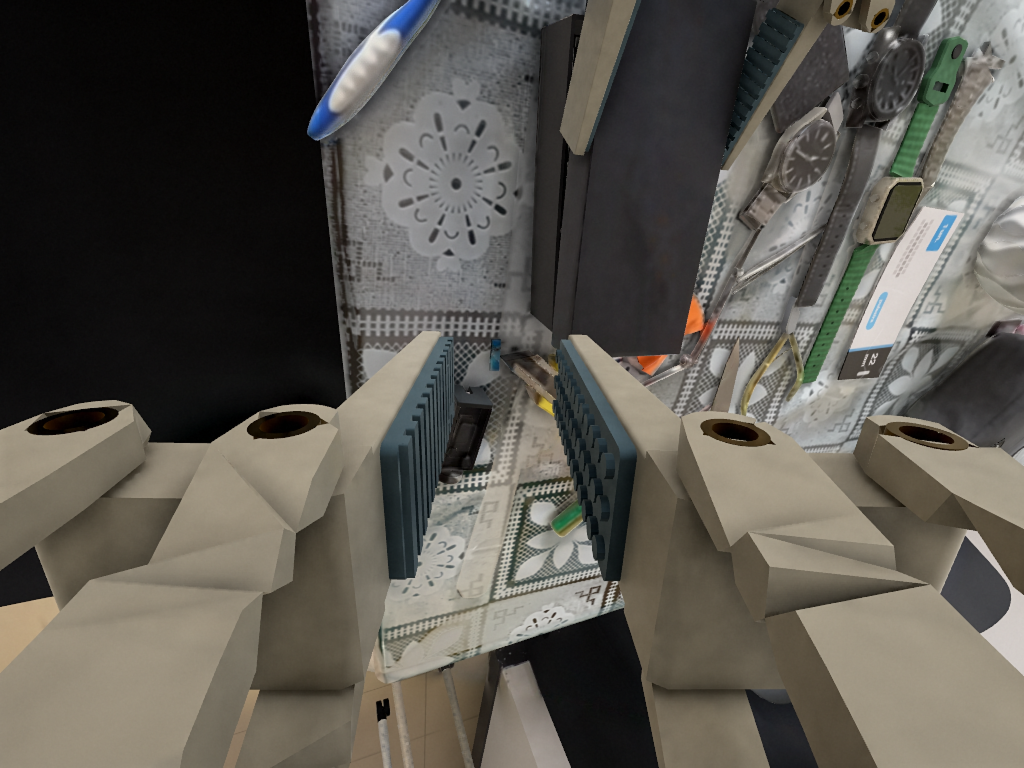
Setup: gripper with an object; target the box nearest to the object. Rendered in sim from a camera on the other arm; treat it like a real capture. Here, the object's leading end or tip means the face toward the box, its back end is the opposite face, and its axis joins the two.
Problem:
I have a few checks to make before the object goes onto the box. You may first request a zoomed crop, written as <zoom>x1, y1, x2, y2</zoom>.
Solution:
<zoom>290, 0, 900, 610</zoom>
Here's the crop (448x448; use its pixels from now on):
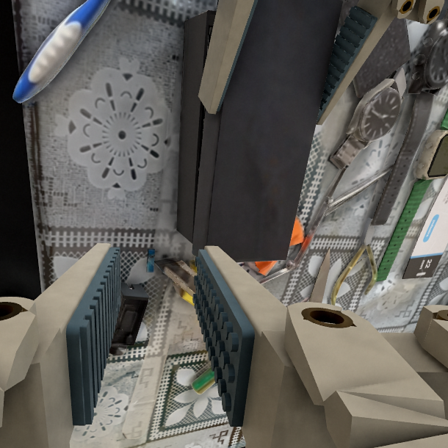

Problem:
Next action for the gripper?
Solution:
Tilt the object's back end 5° down in the image and 4° farther from the camera, pivoting on its leading end. Twist it 5° counterclockwise, as seen from its back end. Shift the object 2.5 mm down in the image and 3.9 mm farther from the camera. Then push it straight on.

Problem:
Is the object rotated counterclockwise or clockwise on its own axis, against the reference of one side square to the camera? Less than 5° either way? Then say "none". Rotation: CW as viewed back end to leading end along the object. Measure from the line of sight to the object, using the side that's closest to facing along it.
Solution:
none
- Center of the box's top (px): (235, 144)
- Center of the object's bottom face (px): (247, 143)
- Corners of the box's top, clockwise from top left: (205, 9), (292, 18), (256, 235), (190, 245)
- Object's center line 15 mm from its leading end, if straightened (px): (261, 146)
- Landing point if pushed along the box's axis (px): (232, 139)
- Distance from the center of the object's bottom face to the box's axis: 4.6 mm
